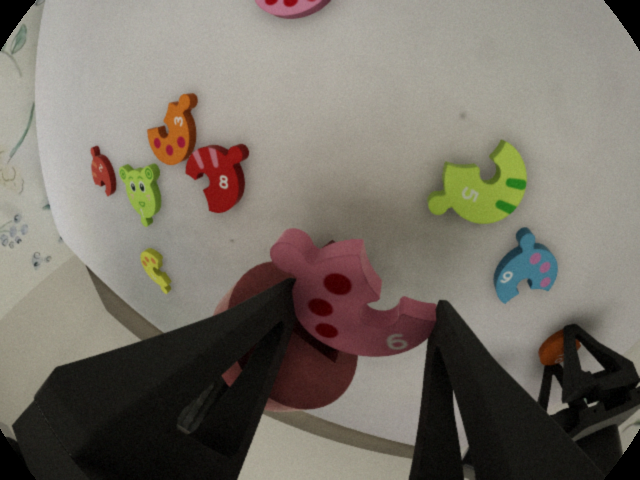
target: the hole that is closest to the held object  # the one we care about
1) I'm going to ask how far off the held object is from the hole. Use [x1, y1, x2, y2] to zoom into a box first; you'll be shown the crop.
[190, 210, 460, 480]
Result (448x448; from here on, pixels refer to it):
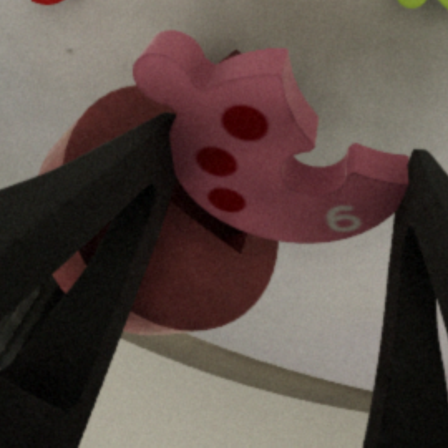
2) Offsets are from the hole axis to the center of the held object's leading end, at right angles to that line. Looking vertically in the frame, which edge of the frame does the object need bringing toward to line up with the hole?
The top edge
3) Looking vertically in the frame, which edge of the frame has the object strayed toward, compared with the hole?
The bottom edge
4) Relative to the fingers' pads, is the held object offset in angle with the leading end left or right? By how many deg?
left, 43°
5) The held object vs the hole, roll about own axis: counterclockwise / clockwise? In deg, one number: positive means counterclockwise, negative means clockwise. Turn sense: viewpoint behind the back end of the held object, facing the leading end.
+2
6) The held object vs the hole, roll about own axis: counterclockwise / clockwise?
counterclockwise
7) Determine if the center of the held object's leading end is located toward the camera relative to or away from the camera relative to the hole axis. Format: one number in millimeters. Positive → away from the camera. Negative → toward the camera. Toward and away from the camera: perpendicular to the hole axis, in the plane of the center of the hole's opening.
-5.8
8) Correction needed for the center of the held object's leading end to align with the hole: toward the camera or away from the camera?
away
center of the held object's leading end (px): [213, 199]
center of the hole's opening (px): [188, 198]
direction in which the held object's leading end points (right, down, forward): [-0.63, 0.53, 0.56]
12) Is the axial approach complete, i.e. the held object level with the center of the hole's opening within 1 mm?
no
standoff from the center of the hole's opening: 14.3 mm
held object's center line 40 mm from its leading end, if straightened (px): [351, 126]
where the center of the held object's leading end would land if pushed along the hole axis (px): [178, 216]
